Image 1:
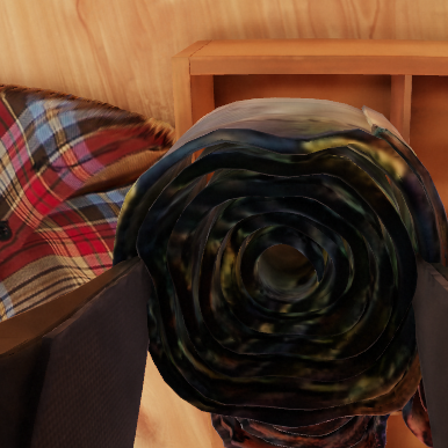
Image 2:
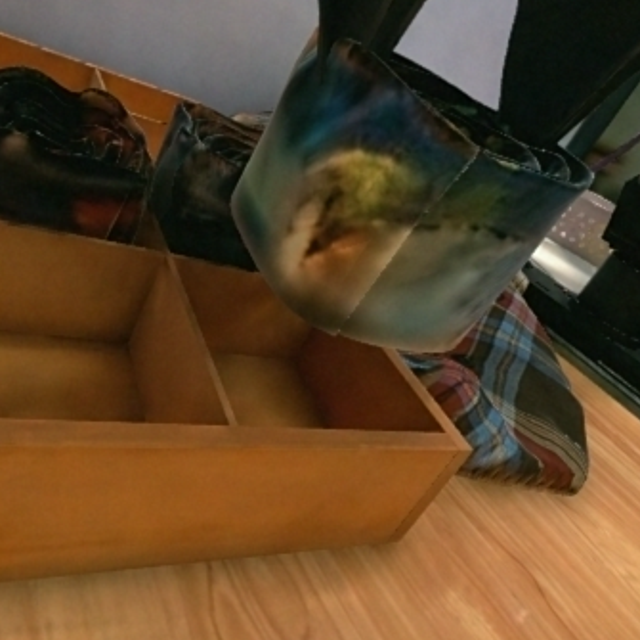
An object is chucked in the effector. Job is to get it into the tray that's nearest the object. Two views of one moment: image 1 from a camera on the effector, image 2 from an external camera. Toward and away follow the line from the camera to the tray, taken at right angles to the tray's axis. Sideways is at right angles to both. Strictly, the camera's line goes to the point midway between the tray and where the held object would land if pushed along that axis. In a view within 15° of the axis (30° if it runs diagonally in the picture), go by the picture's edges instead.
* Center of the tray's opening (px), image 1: (297, 176)
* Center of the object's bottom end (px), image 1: (293, 213)
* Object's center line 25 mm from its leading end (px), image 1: (290, 241)
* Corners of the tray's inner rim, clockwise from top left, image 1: (189, 73), (405, 73), (395, 268), (203, 265)
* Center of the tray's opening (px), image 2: (300, 339)
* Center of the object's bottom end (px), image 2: (342, 262)
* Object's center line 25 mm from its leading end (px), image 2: (381, 202)
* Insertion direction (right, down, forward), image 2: [-0.41, 0.84, 0.36]
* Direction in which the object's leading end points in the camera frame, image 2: [-0.42, 0.79, 0.44]
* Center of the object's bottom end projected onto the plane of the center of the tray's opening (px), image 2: (298, 338)
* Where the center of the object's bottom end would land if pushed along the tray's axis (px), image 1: (298, 178)

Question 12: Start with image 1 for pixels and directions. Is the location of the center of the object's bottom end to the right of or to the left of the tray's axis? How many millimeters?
0.4 mm right

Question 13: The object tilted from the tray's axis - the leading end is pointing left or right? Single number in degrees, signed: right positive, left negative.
0

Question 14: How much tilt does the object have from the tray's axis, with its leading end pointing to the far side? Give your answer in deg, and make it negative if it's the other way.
5

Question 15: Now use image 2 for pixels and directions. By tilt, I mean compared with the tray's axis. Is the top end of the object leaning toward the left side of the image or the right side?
Right side

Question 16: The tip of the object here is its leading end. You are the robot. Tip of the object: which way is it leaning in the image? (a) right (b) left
b
